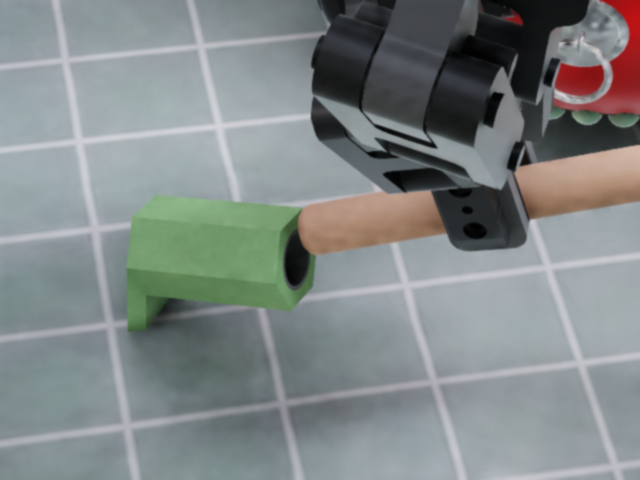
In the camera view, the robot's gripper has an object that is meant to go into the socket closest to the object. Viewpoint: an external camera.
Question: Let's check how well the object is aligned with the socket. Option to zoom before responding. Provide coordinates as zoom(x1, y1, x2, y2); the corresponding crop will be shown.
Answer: zoom(260, 100, 510, 350)
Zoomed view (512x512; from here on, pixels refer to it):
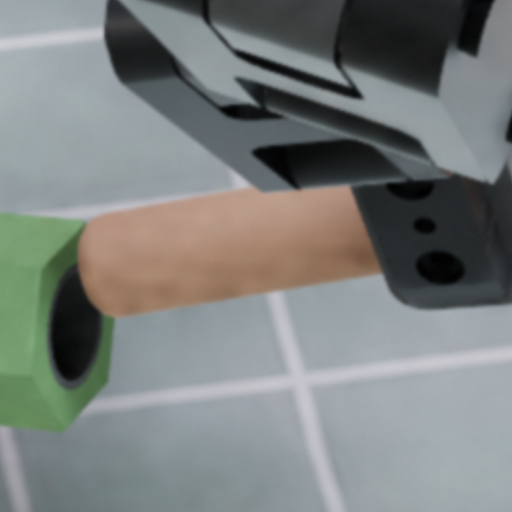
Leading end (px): [93, 268]
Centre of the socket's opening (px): [75, 326]
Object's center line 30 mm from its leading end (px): [284, 235]
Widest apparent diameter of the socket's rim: 110 px
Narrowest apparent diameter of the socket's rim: 47 px
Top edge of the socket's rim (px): [80, 271]
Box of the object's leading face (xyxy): [71, 220, 115, 317]
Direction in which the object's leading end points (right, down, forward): [-0.89, 0.15, 0.43]
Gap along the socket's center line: 4.6 mm
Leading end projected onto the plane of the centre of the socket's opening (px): [64, 266]
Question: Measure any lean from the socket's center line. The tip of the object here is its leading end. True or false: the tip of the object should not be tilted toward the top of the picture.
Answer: False
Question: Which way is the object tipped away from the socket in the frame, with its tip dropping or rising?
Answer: dropping
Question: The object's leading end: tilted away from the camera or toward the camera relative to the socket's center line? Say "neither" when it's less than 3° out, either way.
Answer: neither
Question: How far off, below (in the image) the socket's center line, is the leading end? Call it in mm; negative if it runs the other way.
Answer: -8.5
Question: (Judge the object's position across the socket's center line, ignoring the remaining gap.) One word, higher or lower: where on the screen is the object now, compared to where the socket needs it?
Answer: higher
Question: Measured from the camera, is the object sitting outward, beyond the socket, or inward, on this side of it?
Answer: Inward
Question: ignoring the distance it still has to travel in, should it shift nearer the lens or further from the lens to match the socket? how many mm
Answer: further from the lens, 5.5 mm
